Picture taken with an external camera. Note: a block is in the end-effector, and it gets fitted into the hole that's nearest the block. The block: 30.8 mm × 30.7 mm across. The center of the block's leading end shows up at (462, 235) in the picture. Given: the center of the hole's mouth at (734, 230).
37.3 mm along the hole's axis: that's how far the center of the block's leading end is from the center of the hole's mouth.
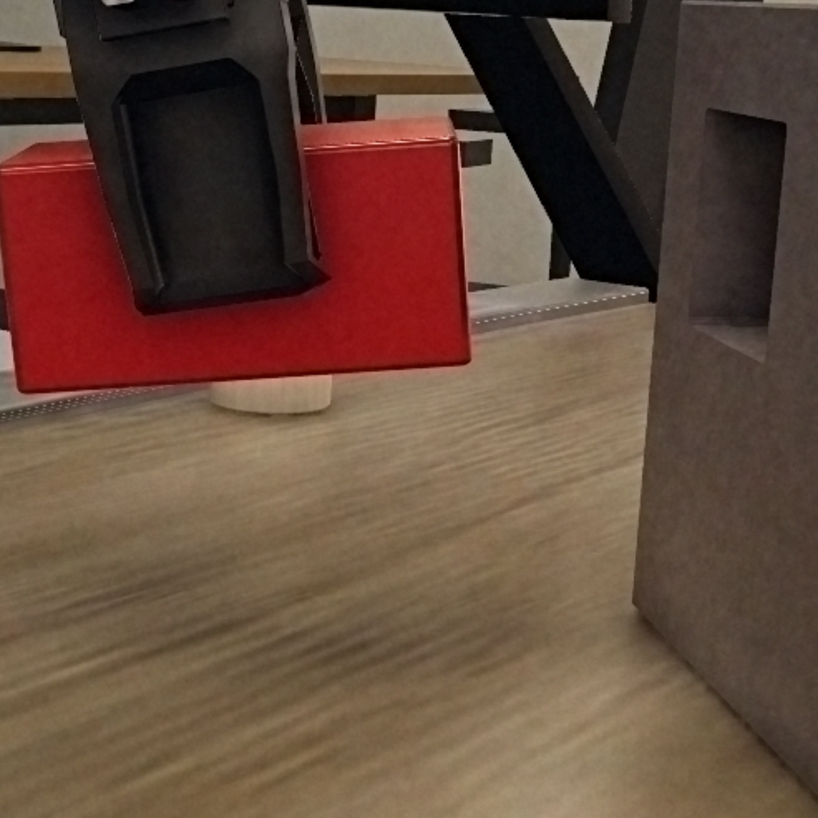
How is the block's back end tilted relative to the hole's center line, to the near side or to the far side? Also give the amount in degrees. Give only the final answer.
11 degrees to the far side
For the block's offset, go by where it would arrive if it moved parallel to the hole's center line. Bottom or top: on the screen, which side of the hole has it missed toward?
bottom
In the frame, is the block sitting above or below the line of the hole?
Below
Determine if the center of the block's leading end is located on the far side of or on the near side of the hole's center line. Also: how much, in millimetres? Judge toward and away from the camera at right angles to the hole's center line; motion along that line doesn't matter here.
6.7 mm to the far side
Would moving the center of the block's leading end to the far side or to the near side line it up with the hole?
Near side
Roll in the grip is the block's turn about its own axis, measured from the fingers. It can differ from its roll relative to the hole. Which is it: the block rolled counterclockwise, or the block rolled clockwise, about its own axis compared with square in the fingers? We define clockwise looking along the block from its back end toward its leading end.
Clockwise
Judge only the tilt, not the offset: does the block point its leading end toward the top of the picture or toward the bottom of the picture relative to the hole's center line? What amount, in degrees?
6 degrees up
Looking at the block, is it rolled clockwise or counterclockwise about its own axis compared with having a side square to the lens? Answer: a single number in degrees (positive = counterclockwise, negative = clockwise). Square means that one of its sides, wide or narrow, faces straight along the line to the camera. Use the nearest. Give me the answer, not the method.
-9
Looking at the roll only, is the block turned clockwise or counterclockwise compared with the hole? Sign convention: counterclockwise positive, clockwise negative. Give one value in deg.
-1
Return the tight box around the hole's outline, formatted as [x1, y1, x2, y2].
[687, 107, 787, 364]
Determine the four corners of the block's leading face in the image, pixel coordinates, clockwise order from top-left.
(452, 114), (459, 135), (472, 367), (465, 322)
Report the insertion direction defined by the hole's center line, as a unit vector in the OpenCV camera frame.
[0.98, 0.01, 0.20]
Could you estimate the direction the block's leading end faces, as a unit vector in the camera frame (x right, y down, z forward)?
[1.00, -0.07, -0.01]
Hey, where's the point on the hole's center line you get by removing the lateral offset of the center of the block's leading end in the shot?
(473, 221)
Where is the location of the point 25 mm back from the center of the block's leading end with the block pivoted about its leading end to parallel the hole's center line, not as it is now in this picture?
(284, 229)
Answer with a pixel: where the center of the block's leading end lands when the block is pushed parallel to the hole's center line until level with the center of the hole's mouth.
(716, 243)
